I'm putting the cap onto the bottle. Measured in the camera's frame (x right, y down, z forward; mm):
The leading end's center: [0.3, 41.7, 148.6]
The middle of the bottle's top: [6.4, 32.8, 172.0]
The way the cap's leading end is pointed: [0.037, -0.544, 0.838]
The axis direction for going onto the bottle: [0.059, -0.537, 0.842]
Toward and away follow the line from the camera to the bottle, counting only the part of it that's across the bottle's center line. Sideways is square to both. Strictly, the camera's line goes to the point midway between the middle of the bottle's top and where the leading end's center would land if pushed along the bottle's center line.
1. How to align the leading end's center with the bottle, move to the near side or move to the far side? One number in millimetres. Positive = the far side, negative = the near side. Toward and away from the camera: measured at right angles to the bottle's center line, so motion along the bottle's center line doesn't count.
4.9

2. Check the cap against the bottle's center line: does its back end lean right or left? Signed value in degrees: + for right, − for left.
1

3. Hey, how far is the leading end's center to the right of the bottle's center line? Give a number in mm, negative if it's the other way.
-4.8
